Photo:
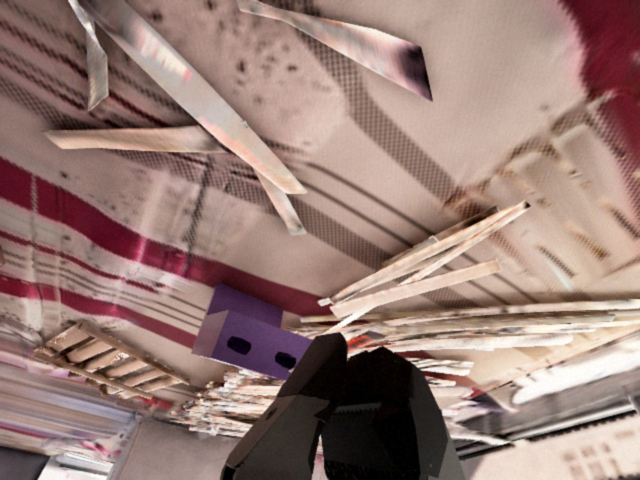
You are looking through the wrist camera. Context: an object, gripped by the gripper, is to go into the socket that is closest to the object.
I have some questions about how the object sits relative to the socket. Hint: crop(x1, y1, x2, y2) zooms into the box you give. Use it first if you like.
crop(250, 320, 350, 420)
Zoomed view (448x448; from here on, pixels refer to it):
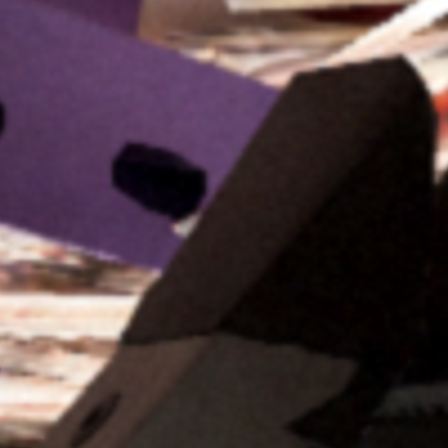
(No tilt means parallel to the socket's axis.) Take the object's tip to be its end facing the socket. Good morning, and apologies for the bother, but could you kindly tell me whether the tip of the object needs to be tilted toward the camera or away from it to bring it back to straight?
Toward
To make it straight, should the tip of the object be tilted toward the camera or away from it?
The tip should be tilted 6° toward the camera.
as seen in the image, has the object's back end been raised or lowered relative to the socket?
it's been raised.
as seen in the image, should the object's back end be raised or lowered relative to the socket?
it should be lowered.
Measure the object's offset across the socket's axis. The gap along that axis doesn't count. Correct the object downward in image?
No
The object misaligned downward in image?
Yes
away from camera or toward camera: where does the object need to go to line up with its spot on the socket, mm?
toward camera, 6 mm
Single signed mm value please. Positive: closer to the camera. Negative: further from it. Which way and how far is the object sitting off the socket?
-6
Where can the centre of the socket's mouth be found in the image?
[159, 180]
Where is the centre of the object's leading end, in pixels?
[201, 236]
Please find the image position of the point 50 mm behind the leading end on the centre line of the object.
[423, 129]
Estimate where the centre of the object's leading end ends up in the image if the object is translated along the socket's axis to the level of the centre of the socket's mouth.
[198, 235]
